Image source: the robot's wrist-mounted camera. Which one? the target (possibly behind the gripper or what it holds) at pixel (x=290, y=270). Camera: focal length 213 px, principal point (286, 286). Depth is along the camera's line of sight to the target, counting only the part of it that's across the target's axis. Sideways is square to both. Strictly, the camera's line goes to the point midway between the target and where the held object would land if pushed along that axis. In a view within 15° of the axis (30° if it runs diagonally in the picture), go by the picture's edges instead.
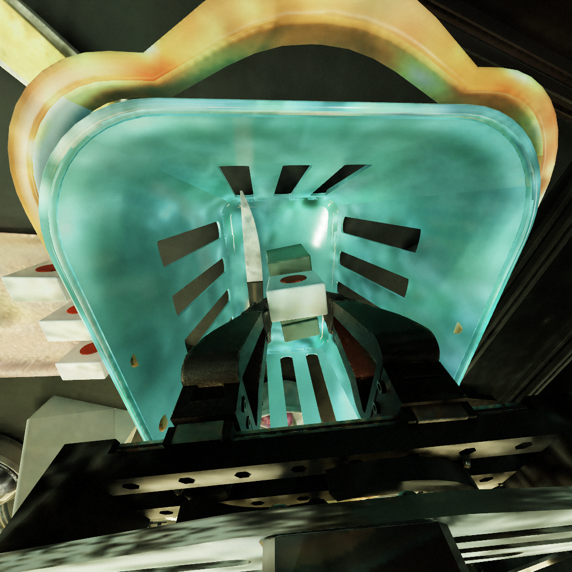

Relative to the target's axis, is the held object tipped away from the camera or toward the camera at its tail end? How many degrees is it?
toward, 11 degrees
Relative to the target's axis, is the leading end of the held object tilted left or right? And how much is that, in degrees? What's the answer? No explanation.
right, 2 degrees
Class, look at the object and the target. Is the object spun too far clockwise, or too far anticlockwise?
clockwise
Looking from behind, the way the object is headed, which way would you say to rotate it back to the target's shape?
Counterclockwise.
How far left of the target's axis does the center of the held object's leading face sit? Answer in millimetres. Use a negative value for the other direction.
+2.8
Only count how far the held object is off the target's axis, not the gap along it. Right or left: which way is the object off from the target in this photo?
It's off to the left.
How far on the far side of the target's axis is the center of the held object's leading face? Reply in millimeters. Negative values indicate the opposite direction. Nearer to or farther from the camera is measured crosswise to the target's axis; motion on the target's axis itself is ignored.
+6.0
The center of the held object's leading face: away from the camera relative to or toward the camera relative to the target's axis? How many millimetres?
away, 6.0 mm
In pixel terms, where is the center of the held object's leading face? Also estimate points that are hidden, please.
(293, 285)
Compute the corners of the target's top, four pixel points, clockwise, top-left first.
(267, 263), (310, 254), (313, 276), (272, 285)
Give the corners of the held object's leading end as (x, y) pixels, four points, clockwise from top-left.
(268, 276), (314, 269), (317, 294), (272, 301)
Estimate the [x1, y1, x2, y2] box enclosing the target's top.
[267, 254, 313, 285]
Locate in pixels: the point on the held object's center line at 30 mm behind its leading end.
(296, 298)
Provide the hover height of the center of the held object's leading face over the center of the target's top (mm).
16.6 mm
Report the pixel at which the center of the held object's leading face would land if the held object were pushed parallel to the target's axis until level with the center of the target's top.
(290, 277)
